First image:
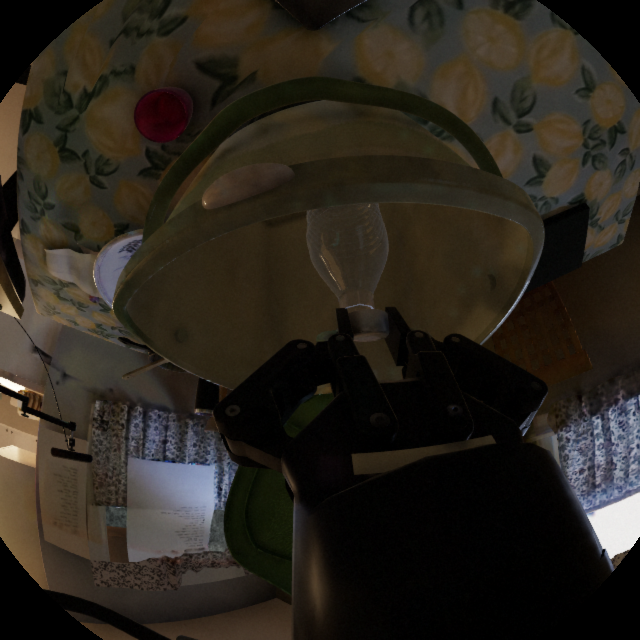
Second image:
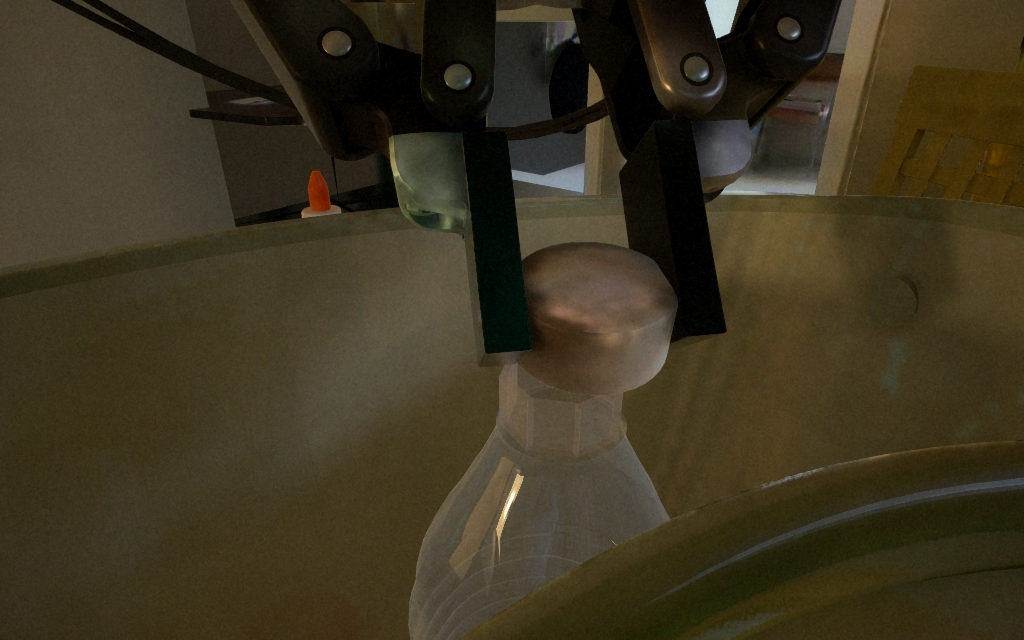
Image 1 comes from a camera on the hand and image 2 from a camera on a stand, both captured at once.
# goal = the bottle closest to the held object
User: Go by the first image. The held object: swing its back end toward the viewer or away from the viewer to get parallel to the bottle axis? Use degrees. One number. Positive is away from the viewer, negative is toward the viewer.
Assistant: -10

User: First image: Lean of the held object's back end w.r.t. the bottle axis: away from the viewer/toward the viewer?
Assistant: away

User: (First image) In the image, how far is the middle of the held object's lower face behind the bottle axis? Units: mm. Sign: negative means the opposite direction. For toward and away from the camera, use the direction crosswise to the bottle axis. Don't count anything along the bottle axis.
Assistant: -1.6

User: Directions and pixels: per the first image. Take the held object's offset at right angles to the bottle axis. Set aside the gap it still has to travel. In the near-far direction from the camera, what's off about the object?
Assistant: It's too near the camera.

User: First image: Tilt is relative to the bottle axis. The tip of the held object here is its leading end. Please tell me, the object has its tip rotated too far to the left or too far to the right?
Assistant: Too far to the right.

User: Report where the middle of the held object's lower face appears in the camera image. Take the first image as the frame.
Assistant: [366, 315]

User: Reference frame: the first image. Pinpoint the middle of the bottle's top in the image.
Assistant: [357, 313]

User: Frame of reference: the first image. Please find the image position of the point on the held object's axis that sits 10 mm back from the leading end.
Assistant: [367, 330]

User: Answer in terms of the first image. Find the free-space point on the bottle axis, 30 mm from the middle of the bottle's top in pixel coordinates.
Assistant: [362, 356]

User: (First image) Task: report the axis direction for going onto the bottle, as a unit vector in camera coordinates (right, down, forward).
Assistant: [-0.04, -0.88, 0.47]

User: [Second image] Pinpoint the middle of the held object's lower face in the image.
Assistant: [586, 344]

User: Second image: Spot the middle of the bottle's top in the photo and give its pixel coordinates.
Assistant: [563, 371]

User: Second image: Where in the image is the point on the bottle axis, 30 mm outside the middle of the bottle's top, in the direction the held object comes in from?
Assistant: [569, 207]

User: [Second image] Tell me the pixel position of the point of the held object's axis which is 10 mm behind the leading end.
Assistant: [590, 299]

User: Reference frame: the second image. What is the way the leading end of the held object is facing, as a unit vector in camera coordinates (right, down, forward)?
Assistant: [0.00, 0.80, 0.60]

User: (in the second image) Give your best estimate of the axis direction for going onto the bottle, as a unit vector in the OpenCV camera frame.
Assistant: [0.00, 0.89, 0.45]

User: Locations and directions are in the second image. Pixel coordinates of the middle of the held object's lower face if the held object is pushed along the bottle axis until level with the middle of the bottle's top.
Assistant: [585, 362]

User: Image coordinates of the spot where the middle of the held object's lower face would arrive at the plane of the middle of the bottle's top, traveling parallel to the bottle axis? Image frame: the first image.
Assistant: [365, 310]

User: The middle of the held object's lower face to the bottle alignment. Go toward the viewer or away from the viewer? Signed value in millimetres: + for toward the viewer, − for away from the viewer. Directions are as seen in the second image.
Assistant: 3.7

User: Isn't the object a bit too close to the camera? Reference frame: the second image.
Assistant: No
